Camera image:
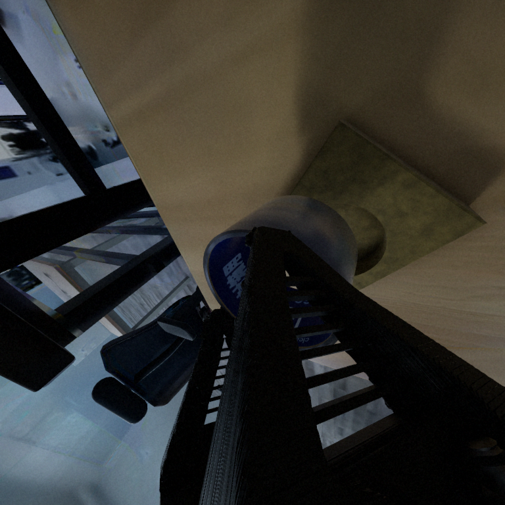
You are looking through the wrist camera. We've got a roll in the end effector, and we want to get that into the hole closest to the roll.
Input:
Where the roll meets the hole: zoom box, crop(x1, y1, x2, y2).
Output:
crop(170, 30, 450, 310)
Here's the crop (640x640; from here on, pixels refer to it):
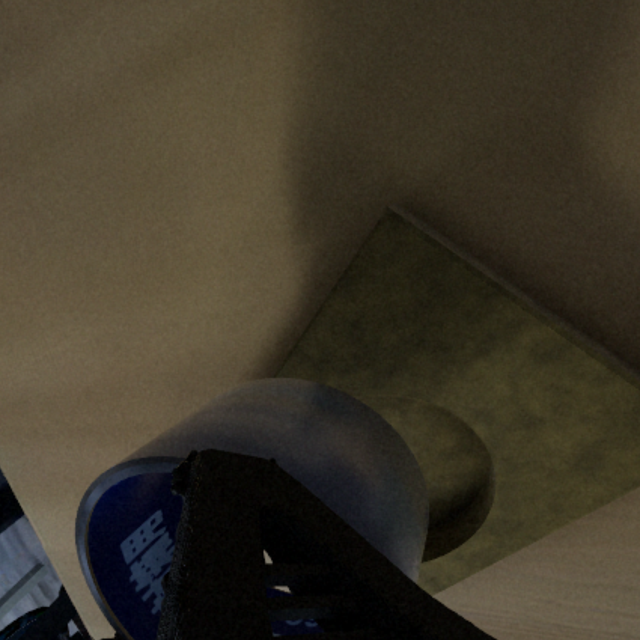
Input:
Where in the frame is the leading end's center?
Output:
(283,505)
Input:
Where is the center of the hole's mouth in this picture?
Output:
(372,490)
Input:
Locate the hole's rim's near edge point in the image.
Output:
(411,397)
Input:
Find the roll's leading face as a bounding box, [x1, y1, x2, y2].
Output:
[177, 377, 428, 603]
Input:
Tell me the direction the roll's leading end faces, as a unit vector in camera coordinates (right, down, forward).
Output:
[0.51, -0.51, 0.70]
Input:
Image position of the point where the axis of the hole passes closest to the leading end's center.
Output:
(353,571)
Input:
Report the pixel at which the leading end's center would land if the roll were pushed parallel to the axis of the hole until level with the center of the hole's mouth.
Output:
(317,437)
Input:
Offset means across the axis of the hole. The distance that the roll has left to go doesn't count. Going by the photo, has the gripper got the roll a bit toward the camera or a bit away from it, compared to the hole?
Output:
A bit toward the camera, 17.6 mm.
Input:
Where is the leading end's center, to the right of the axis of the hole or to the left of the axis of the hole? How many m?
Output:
Left, 0.0278 m
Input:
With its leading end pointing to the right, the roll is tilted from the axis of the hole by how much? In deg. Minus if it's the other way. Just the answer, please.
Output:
+5
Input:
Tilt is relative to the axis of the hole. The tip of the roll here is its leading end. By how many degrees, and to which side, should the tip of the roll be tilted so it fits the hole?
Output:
5° to the left
